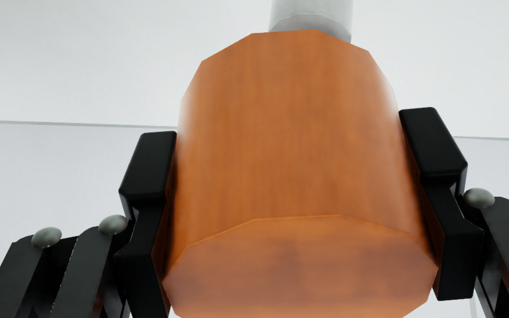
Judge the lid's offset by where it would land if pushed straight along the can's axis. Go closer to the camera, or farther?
Closer.

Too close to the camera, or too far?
Too far.

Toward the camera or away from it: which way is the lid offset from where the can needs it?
Away

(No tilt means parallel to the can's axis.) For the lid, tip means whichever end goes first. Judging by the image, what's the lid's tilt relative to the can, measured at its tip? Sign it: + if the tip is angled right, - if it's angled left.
-7°

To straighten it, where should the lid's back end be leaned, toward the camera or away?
It should be leaned away from the camera.

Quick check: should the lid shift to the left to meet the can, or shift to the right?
It should shift to the right.

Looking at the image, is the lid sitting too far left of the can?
Yes

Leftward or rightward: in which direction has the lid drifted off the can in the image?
Leftward
